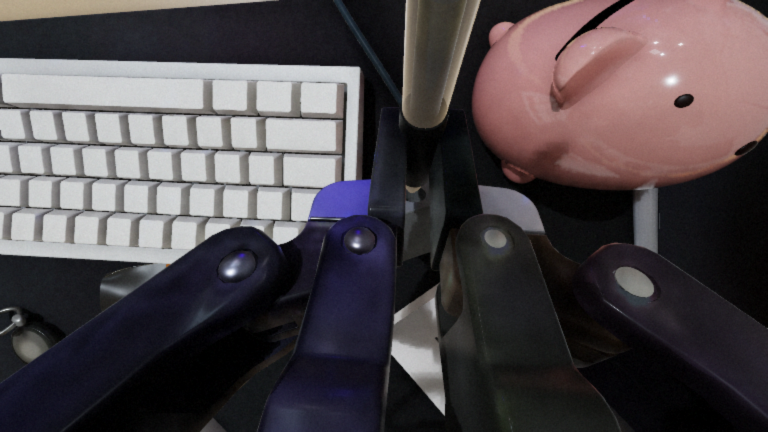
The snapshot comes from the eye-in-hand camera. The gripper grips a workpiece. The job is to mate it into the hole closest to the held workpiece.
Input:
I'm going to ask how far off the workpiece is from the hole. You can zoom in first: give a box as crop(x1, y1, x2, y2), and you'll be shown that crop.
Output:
crop(320, 130, 460, 270)
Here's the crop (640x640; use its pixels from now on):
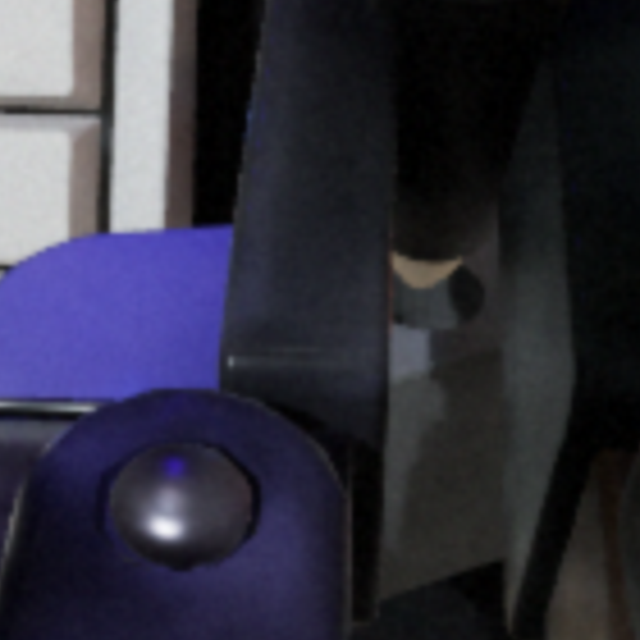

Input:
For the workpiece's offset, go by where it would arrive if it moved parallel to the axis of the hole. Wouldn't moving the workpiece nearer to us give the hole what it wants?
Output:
No

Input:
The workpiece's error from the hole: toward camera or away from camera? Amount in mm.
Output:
Toward camera, 3.5 mm.

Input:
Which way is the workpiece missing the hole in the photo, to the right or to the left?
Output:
It's missing it to the left.

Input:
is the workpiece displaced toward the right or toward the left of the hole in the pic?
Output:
toward the left

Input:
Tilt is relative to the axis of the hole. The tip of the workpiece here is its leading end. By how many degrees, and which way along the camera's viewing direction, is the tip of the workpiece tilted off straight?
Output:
33.3° away from the camera
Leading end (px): (420, 268)
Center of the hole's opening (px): (426, 291)
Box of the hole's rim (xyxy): [367, 255, 484, 330]
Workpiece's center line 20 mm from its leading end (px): (434, 182)
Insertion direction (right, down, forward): [-0.01, 0.72, 0.70]
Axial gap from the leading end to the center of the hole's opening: 0.0055 m
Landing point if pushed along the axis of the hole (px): (415, 314)
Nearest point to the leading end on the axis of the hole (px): (431, 245)
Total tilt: 33.3 deg
